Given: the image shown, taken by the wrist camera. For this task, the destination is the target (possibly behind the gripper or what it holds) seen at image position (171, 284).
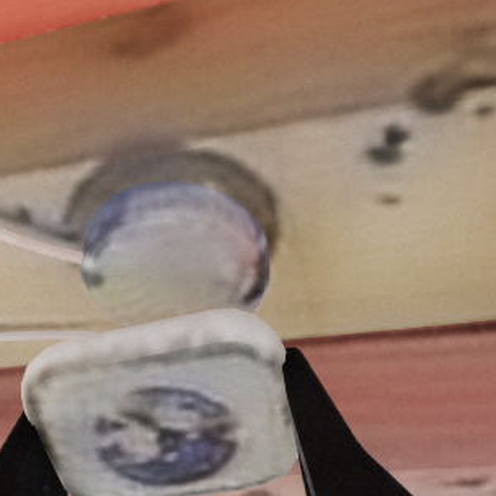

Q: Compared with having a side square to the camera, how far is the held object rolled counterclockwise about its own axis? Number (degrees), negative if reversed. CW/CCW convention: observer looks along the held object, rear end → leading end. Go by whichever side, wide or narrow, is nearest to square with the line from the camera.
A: 13

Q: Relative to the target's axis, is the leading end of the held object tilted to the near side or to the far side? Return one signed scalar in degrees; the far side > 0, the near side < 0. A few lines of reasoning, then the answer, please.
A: If it were straight, the held object would be seen about 54° from end-on
It's seen about 44° from end-on
Its rear end leans 54 - 44 = 10° to the near side, so its leading end points to the far side
Answer: 10

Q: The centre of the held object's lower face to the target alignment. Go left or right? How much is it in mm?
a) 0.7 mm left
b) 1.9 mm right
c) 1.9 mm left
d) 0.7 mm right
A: a

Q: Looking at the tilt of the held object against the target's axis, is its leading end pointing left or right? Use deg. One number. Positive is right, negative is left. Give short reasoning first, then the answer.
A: Leading end at [164, 394]
10 mm back along its center line: [165, 434]
If it were straight, that would be at [159, 440]
The difference has a component of 5.1 px right
At about 5.75 px/mm, that's 5.1 / 5.75 = 0.9 mm
Its rear end leans asin(0.9 / 10) = 5° that way, so its leading end points left
Answer: -5

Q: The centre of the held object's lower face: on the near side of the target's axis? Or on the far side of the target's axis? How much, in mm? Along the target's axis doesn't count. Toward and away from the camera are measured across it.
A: 9.0 mm to the far side

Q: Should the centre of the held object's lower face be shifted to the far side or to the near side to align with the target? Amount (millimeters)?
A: 9.0 mm to the near side

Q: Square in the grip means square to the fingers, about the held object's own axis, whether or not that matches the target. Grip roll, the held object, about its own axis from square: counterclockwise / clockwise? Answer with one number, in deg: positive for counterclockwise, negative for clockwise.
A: 2
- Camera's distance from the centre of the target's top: 17.1 cm
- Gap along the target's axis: 18.9 mm
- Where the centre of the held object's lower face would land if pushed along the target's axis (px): [172, 316]
